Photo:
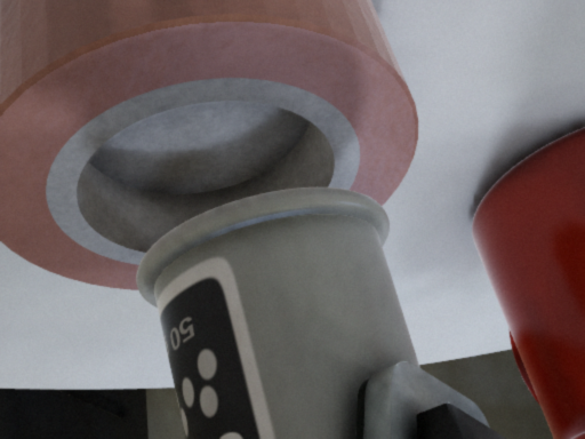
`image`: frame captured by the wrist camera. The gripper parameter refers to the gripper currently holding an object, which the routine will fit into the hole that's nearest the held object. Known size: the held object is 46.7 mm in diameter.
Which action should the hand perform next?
Swing the object's rear end 6° to the near side, pivoting on its leading end. Shift the object 7.4 mm left. Then slide it straight in.

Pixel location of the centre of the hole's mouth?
(210,190)

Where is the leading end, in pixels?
(263,247)

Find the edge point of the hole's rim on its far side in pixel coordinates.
(226,250)

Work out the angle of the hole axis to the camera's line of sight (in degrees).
55°

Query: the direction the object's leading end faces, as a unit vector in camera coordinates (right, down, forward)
[-0.26, -0.87, 0.41]

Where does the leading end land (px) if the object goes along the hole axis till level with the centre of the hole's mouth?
(247,181)

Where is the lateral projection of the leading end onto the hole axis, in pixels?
(223,256)
